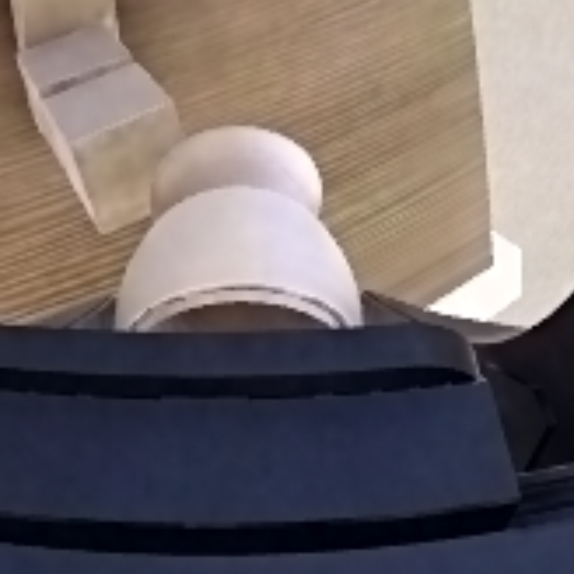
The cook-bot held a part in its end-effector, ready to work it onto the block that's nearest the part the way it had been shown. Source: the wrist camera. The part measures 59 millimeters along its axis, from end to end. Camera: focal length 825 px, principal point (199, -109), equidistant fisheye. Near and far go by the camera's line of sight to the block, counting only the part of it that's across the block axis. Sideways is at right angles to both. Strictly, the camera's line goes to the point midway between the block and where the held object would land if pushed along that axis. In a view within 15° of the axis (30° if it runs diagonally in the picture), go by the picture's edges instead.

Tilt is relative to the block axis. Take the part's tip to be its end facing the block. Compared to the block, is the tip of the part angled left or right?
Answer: Right.
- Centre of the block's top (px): (138, 171)
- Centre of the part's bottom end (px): (235, 196)
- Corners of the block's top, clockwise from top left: (67, 146), (175, 101), (202, 193), (102, 237)
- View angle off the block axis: 34.9°
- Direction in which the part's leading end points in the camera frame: [0.02, -0.26, 0.97]
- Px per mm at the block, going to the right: 3.9
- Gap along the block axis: 20.9 mm
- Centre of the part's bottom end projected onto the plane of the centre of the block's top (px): (200, 158)
